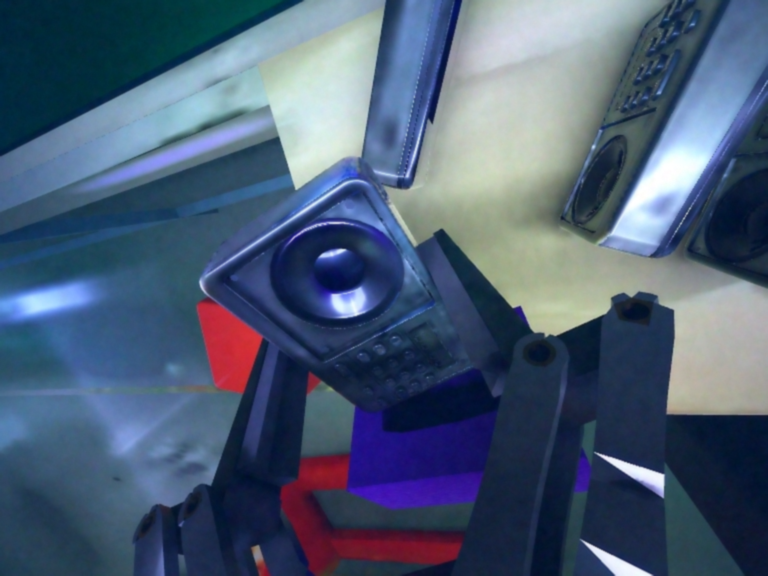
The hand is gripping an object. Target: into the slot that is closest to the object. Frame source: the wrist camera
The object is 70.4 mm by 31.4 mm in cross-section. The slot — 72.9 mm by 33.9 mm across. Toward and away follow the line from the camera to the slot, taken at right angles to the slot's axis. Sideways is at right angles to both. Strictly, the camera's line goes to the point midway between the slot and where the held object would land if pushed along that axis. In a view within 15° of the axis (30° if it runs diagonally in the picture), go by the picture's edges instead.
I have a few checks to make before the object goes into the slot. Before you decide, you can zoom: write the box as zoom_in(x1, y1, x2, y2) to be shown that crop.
zoom_in(220, 130, 640, 550)
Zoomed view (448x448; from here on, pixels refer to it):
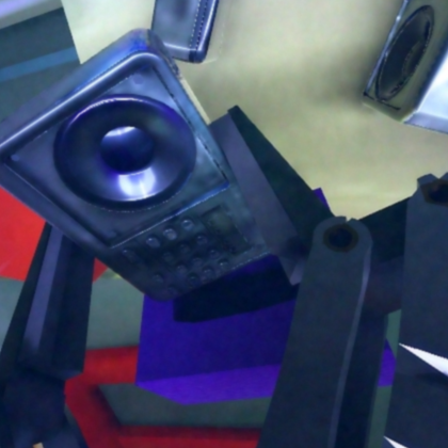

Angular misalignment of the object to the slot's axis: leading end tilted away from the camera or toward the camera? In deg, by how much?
0°

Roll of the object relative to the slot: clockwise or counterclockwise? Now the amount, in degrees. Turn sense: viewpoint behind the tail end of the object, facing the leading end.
11° counterclockwise

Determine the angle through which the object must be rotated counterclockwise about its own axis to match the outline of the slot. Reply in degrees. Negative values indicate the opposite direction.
-11

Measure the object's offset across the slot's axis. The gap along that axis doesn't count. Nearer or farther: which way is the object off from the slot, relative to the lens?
Farther

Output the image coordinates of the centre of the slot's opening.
(232,281)

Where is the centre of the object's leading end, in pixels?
(211,257)

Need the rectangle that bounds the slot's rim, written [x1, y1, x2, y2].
[172, 234, 312, 327]

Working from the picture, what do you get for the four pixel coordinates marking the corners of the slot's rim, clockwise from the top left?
(174,268), (293,234), (312,299), (172,327)

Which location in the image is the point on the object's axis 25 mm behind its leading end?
(188,231)

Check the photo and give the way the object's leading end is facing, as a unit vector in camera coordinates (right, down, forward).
[0.51, 0.65, 0.56]

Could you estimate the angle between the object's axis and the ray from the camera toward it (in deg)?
39

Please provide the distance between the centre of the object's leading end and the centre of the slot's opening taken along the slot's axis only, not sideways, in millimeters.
15

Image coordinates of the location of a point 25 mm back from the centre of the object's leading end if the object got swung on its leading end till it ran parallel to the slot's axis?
(187,232)

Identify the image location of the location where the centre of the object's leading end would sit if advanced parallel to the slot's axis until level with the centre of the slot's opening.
(224,270)
